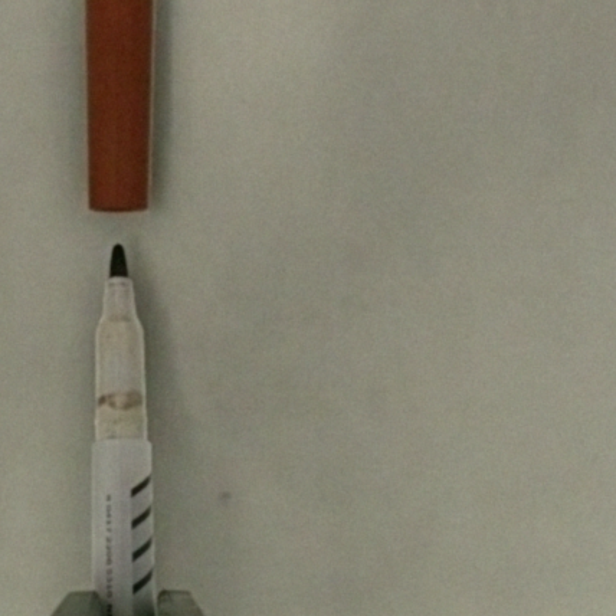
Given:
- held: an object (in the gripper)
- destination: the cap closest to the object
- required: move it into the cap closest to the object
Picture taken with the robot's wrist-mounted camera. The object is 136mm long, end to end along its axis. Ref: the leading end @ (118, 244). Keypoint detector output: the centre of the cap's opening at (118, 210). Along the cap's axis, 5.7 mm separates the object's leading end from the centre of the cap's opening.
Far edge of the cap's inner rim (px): (118, 212)
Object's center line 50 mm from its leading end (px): (122, 522)
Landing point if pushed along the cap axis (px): (118, 210)

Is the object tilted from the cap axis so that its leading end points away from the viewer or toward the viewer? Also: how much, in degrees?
Away, 24°

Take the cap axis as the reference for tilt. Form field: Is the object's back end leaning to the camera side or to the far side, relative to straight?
The back end leans 24° to the camera side.

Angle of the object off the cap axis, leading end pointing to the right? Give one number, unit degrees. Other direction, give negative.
-1

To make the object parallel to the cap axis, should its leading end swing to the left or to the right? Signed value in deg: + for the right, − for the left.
1

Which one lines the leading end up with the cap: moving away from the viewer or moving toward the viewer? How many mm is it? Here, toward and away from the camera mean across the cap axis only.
Hard to tell from this view: probably between 14.0 mm toward and 4.0 mm away. A closer look or another angle would help.
